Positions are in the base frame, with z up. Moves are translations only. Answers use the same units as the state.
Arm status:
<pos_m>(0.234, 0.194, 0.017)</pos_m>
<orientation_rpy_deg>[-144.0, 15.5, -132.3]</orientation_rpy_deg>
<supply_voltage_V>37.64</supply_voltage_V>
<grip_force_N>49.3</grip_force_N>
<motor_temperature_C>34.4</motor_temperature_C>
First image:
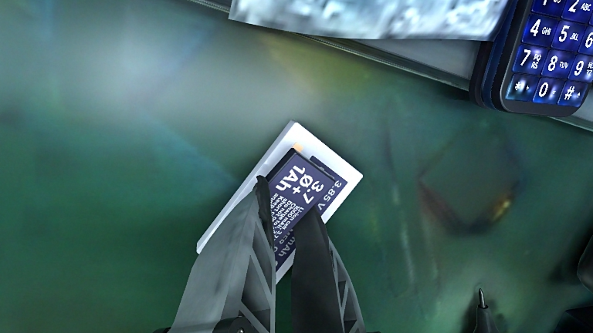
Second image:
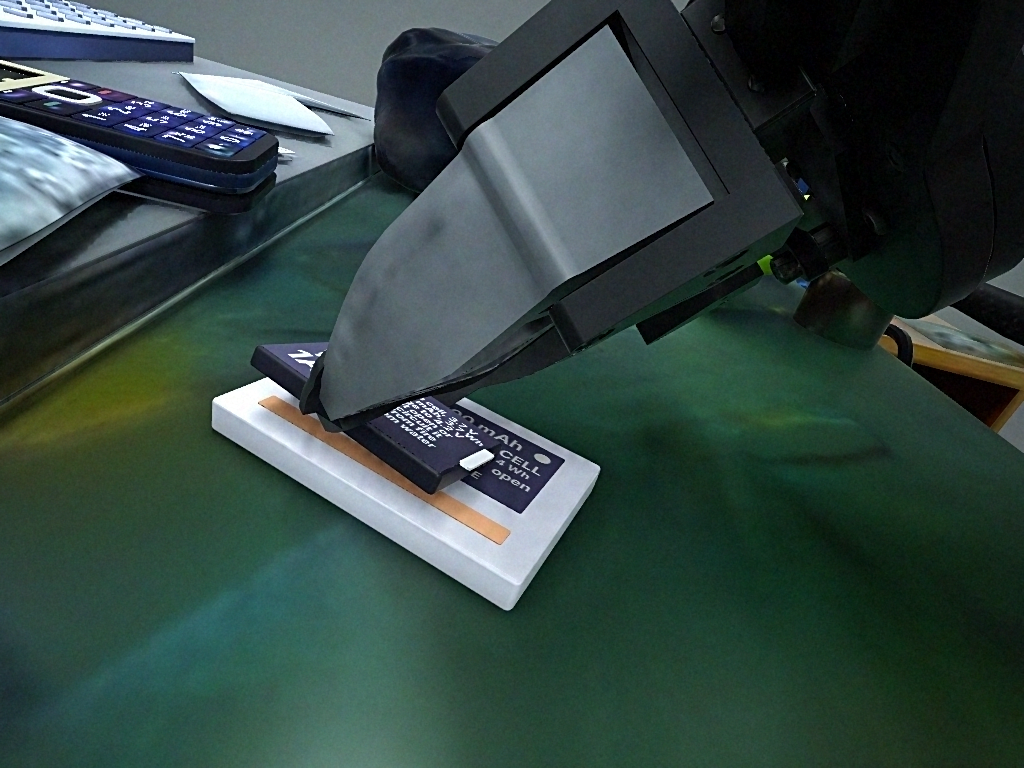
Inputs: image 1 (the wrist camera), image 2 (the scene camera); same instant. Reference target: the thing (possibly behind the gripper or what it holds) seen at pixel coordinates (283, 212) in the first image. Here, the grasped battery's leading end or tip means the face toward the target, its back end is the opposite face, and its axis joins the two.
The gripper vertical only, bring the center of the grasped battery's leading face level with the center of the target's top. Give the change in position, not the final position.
(0.000, 0.000, -0.007)
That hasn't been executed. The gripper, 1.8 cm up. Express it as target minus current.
(0.000, 0.000, 0.018)
